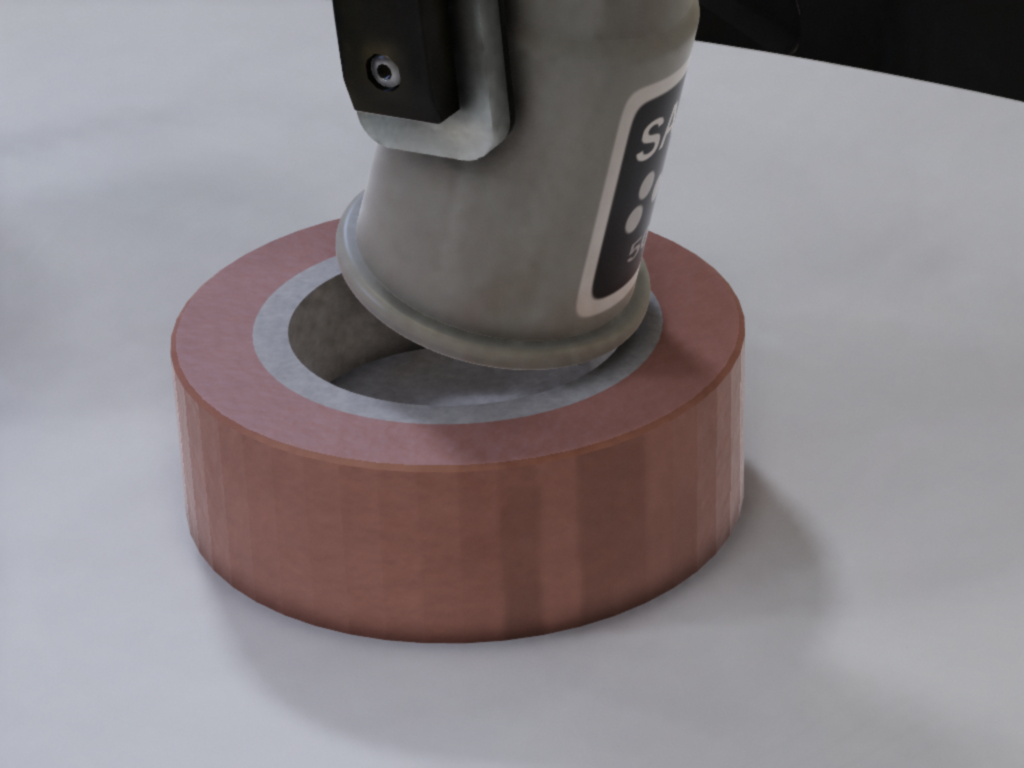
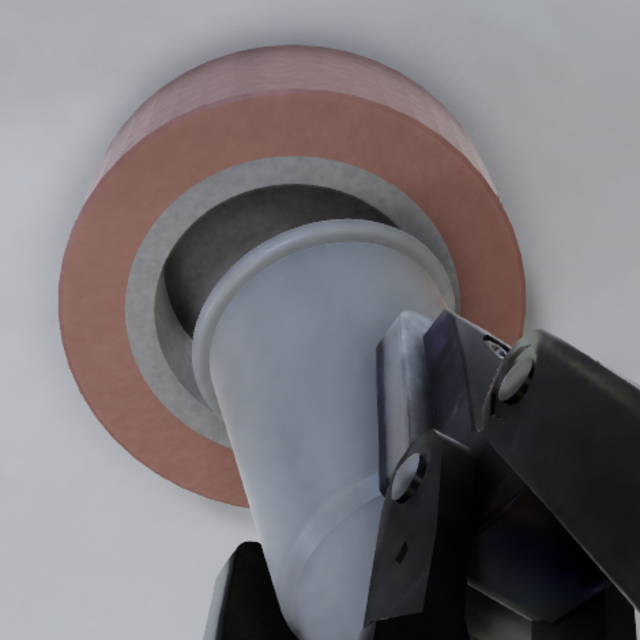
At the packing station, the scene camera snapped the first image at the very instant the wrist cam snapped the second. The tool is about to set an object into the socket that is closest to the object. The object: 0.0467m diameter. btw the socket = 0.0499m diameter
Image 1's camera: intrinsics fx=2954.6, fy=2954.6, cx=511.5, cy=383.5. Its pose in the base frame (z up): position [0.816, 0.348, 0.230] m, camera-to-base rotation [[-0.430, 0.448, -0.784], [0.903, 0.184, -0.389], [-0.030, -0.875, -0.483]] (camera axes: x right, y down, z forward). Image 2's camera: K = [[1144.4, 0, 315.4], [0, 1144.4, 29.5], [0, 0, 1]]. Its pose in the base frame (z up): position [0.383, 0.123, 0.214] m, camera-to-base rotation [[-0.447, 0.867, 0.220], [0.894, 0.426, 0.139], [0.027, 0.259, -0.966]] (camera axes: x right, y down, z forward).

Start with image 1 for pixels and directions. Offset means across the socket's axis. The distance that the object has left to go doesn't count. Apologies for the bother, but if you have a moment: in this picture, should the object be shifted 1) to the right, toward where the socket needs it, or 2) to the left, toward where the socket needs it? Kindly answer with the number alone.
2
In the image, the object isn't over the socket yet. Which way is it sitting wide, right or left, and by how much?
Right, 5 mm
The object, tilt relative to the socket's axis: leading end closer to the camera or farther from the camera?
Farther
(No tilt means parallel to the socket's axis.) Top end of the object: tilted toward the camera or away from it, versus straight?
Toward
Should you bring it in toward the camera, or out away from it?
In toward the camera
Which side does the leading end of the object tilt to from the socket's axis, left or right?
Left
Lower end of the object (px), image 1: [490, 276]
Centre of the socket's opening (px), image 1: [457, 322]
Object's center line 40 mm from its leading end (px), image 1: [546, 46]
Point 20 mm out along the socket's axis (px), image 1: [452, 199]
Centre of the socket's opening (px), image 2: [293, 312]
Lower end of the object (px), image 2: [323, 327]
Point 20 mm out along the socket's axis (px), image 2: [294, 373]
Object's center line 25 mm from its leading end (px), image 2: [364, 429]
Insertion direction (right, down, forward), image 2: [-0.03, -0.26, 0.97]
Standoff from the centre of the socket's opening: 7 mm
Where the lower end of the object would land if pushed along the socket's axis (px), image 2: [321, 307]
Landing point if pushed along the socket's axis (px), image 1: [492, 318]
